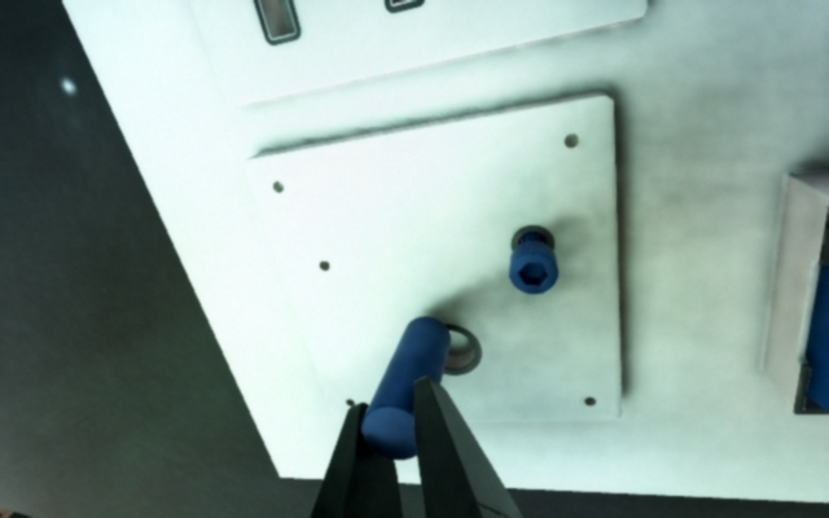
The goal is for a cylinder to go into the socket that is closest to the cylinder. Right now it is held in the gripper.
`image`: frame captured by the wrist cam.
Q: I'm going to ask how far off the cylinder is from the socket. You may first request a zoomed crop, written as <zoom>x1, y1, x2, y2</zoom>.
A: <zoom>320, 268, 570, 518</zoom>
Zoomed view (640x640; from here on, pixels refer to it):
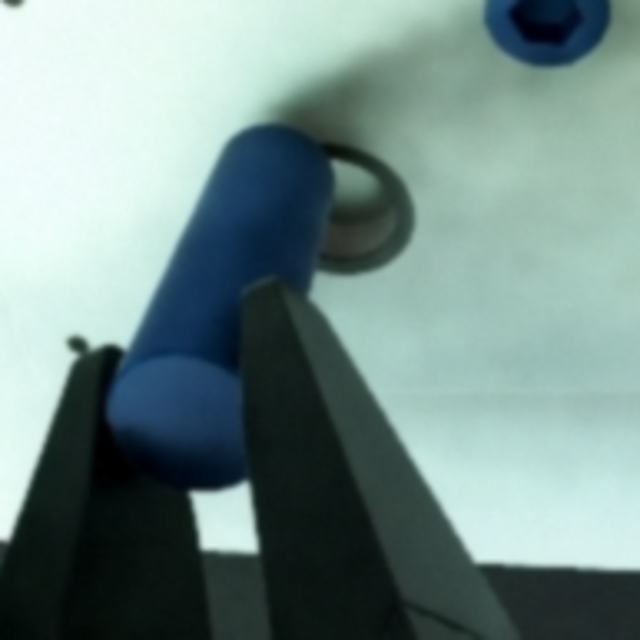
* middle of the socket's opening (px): [333, 211]
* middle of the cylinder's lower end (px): [275, 177]
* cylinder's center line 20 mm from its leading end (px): [246, 258]
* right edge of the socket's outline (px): [394, 229]
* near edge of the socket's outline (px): [348, 162]
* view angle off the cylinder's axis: 30°
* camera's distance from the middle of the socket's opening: 16.4 cm
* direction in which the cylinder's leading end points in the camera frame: [0.19, -0.31, 0.93]
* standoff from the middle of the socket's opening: 4.7 mm
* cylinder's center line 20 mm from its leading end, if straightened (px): [243, 277]
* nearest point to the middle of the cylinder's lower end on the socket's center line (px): [328, 232]
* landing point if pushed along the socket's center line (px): [282, 157]

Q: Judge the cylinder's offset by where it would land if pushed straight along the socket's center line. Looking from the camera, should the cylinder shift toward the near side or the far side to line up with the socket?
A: Far side

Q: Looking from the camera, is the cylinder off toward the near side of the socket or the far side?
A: Near side

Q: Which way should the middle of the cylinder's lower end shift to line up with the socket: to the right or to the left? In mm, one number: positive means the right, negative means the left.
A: 8.8

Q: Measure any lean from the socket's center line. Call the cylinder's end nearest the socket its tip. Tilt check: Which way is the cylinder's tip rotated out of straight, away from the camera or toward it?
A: The tip is rotated 8° away from the camera.

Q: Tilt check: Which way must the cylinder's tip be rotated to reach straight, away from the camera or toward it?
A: The tip must be rotated 8° toward the camera.
